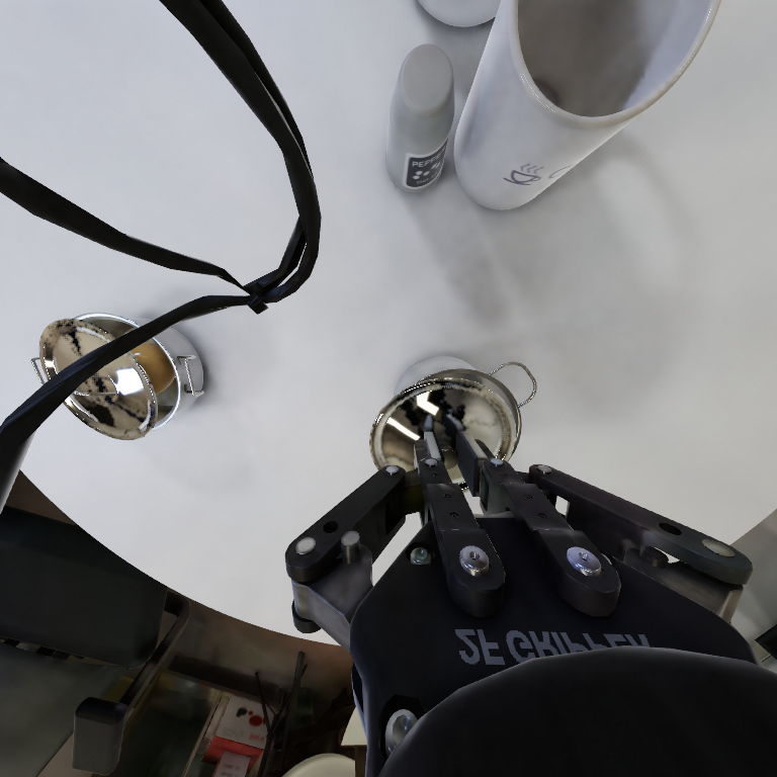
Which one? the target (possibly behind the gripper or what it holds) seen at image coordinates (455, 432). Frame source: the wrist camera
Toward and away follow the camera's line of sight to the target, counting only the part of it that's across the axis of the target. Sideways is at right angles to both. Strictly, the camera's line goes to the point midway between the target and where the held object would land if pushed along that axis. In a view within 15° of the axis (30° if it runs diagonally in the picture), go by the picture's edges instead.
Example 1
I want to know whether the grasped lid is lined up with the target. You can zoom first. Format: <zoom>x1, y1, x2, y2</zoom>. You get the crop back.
<zoom>270, 270, 540, 540</zoom>
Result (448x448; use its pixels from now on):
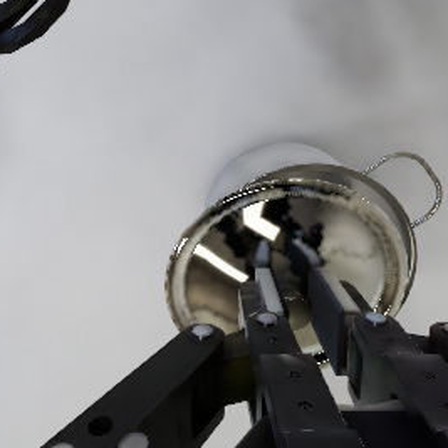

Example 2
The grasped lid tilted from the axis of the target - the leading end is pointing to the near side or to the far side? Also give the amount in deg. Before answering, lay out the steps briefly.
Leading end at (283, 285)
10 mm back along its center line: (287, 301)
If it were straight, that would be at (287, 297)
The difference has a component of 3.1 px to the far side
At about 2.27 px/mm, that's 3.1 / 2.27 = 1.4 mm
Its rear end leans asin(1.4 / 10) = 8° that way, so its leading end points to the near side
Answer: near side, 8°

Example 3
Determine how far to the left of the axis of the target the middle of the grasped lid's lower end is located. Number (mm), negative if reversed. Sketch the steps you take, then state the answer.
Leading end at (283, 285), target at (306, 270)
Gap along the axis ≈ 9.7 mm
Pushed straight on, it lands at (279, 274)
Its miss has a component of 27.1 px left
Scale that way ≈ 2.33 px/mm
Offset = 27.1 / 2.33 = 11.6 mm
Answer: 11.6

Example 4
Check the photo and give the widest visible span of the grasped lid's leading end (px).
209 px

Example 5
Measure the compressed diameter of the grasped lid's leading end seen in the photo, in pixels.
167 px

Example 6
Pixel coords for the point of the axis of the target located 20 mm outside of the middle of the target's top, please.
(318, 293)

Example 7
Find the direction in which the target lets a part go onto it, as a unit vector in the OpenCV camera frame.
[0.01, -0.29, 0.96]

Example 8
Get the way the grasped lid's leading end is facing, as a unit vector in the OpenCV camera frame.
[0.00, -0.42, 0.91]

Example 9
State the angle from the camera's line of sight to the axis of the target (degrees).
30°

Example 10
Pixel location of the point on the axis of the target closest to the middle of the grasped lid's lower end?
(312, 280)
